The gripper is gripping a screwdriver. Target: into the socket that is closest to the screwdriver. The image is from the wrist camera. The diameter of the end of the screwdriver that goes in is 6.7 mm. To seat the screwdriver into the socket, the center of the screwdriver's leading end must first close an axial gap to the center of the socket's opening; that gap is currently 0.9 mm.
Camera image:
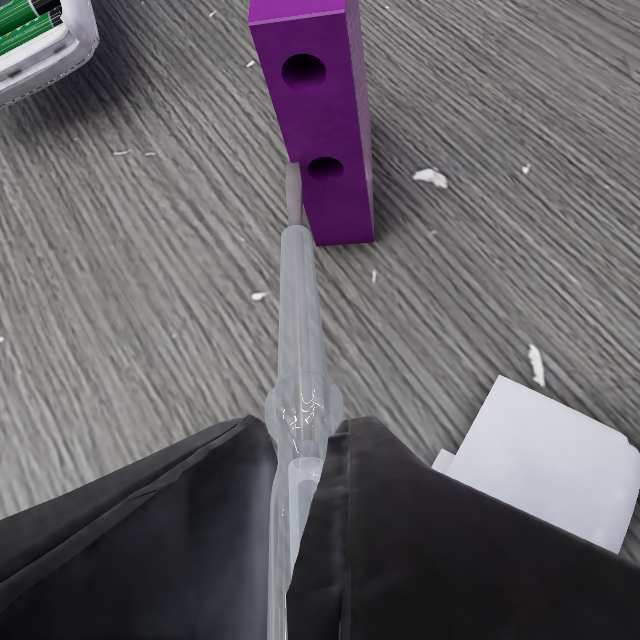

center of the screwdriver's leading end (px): (293, 163)
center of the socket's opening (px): (325, 169)
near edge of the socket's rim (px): (326, 156)
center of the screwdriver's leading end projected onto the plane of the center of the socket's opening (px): (293, 161)
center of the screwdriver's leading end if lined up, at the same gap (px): (325, 172)
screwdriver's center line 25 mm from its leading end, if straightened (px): (288, 256)
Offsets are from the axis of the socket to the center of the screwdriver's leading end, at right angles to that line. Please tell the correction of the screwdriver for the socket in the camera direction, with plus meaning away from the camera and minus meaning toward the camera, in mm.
+2 mm
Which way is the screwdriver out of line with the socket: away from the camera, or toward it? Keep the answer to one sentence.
It is out of line toward the camera.
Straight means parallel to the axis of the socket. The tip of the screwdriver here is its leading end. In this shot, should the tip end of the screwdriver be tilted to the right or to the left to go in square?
It should be tilted to the right.
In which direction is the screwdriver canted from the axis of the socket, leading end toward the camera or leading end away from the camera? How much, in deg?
away, 12 degrees
